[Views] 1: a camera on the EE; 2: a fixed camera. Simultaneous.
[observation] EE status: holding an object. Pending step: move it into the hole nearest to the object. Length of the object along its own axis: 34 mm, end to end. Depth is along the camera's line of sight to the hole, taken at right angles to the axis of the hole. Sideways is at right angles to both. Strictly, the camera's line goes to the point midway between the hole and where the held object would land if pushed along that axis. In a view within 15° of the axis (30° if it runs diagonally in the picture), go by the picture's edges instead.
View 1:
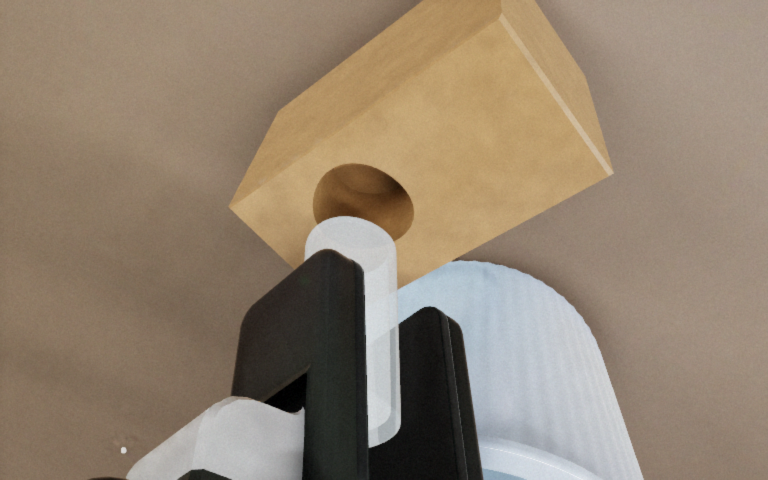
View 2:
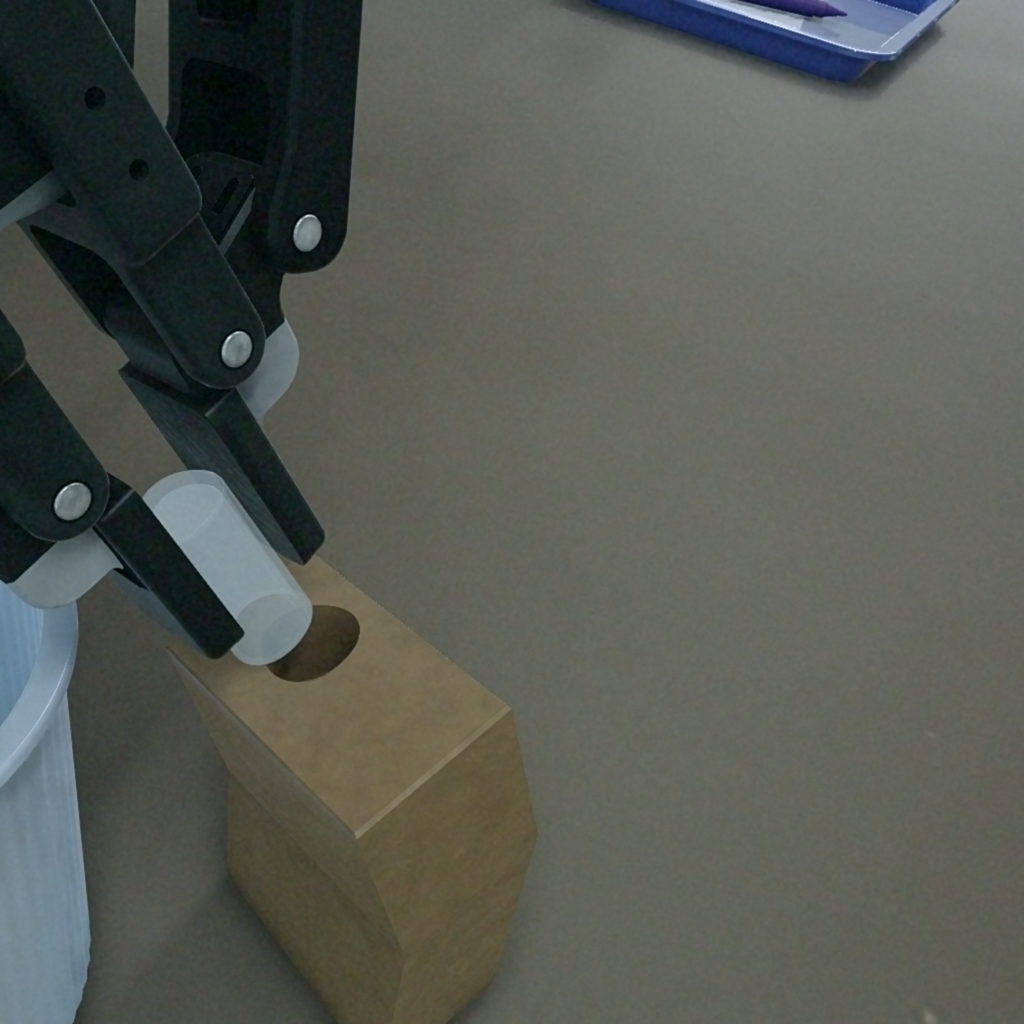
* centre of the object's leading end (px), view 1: x=349, y=250
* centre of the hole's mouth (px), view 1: x=361, y=208
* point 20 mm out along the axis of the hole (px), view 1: x=342, y=284
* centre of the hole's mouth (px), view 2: x=309, y=640
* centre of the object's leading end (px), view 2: x=269, y=624
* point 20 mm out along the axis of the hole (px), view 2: x=279, y=560
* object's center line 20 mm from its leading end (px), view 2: x=219, y=558
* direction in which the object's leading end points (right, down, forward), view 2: [0.24, 0.61, 0.76]
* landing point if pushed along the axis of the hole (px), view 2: x=274, y=638
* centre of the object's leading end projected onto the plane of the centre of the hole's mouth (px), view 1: x=352, y=237
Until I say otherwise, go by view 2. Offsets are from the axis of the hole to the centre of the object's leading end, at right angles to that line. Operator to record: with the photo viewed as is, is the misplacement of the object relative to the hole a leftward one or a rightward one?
Leftward
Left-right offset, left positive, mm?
5.4 mm
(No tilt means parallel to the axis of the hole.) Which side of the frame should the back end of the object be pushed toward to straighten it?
Right
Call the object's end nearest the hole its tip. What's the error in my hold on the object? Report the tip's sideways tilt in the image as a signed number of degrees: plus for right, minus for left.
9°
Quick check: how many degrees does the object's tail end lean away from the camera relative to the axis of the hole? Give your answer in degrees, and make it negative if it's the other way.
-5
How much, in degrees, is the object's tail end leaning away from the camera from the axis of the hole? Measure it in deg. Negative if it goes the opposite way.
-5
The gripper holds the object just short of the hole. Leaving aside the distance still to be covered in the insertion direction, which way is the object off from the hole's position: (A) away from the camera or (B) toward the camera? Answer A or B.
A
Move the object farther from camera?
No
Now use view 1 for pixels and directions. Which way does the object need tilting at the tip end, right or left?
Right
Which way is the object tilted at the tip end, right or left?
Left
